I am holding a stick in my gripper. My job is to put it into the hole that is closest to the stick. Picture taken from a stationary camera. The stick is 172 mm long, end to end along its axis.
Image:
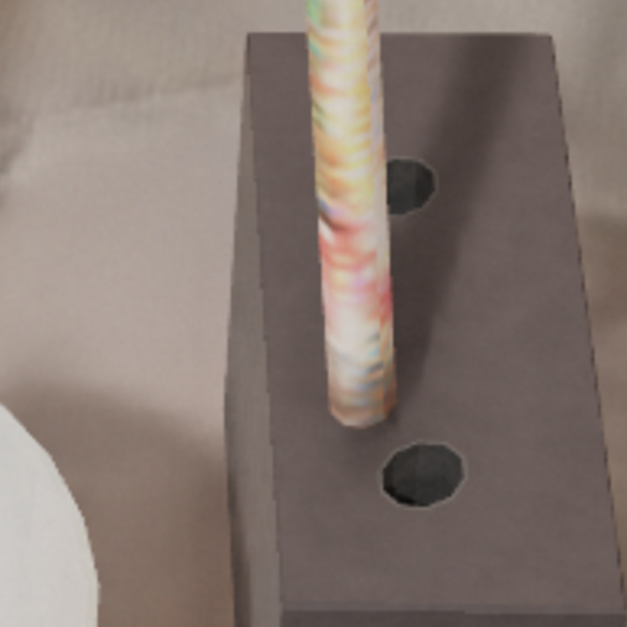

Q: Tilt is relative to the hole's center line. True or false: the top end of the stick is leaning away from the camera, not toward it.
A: False

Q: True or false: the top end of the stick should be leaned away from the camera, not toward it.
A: True

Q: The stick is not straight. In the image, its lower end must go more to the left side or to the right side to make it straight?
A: left

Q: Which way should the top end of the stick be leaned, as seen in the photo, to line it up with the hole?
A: Right

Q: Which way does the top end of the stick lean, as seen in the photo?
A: Left

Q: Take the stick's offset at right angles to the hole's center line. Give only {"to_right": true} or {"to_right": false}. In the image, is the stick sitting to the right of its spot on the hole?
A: {"to_right": false}

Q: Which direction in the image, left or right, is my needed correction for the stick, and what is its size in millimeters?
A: Right, 4.6 mm

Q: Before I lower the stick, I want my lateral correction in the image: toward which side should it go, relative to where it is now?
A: The right.

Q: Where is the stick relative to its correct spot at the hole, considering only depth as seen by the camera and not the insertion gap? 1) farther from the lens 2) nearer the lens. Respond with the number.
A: 1

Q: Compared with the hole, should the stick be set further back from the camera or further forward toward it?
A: Further forward

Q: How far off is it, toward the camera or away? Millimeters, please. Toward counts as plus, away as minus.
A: -3.4 mm
